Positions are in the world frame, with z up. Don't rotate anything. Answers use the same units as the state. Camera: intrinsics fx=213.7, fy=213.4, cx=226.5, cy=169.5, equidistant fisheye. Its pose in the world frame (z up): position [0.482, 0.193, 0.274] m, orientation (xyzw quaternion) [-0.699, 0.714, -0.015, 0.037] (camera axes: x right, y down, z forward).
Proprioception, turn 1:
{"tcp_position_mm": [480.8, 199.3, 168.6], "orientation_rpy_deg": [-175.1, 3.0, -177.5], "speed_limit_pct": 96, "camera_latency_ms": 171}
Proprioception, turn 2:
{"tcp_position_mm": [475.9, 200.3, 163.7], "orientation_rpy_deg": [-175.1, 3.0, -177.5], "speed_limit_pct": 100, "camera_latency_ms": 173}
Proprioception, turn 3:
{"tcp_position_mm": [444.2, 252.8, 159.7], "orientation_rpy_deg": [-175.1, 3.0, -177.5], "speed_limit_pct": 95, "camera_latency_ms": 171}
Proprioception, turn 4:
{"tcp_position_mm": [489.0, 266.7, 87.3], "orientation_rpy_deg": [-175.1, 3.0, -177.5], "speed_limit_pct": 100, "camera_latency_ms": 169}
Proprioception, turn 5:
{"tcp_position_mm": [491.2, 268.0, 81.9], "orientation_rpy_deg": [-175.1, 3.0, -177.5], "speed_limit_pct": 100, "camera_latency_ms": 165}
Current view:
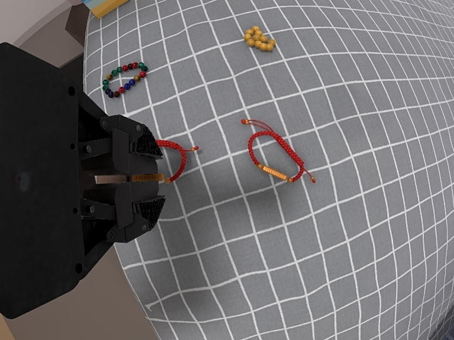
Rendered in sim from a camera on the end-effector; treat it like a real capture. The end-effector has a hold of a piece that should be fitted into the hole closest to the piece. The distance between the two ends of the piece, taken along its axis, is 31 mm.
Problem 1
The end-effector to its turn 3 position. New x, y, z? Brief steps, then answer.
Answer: Now at [491.2, 268.0, 81.9]
Move by [-47.0, -15.2, 77.8]
x: 491.2 - 47.0 = 444.2
y: 268.0 - 15.2 = 252.8
z: 81.9 + 77.8 = 159.7
So: [444.2, 252.8, 159.7]
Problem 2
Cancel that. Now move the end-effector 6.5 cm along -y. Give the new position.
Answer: [491.2, 203.0, 81.9]
